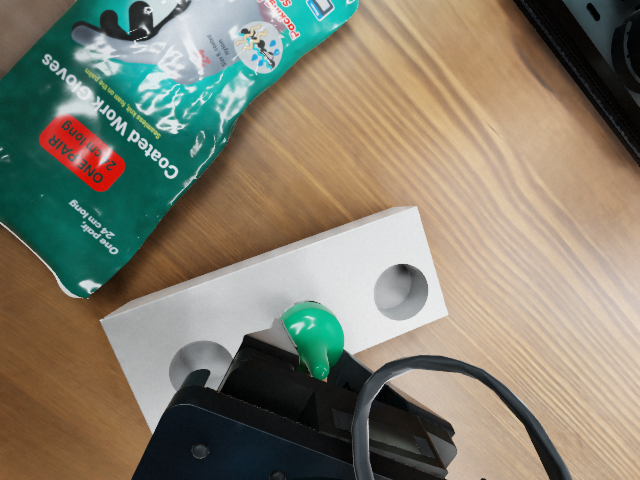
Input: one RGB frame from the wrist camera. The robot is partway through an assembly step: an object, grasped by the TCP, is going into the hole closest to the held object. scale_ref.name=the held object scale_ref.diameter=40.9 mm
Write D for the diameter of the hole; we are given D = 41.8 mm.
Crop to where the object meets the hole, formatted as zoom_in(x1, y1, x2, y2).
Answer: zoom_in(230, 230, 400, 400)
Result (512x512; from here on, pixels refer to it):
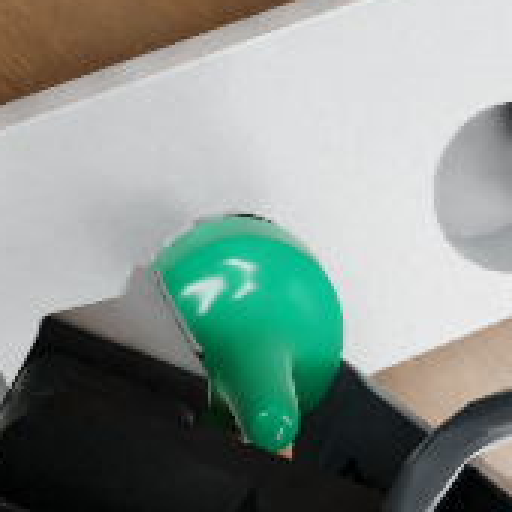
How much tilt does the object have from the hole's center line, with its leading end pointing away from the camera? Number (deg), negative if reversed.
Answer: 1
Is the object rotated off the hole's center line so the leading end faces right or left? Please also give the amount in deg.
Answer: 1 degree left
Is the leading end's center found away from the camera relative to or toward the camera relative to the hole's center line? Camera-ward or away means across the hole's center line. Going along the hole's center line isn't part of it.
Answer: Toward
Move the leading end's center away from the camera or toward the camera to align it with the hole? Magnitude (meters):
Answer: 0.006 m away
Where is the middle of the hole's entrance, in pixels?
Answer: (229, 301)
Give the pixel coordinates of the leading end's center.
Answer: (234, 315)
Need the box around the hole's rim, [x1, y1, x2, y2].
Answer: [137, 212, 318, 389]
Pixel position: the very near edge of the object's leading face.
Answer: (206, 221)
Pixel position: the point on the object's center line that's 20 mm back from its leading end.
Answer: (247, 356)
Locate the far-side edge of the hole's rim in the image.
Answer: (253, 384)
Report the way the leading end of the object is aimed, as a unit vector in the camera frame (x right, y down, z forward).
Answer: [-0.16, -0.06, 0.98]
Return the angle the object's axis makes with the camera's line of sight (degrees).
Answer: 22
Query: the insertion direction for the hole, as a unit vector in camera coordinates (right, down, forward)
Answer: [-0.16, -0.09, 0.98]
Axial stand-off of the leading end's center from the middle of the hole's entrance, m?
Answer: 0.023 m
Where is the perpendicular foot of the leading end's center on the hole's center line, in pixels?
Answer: (241, 343)
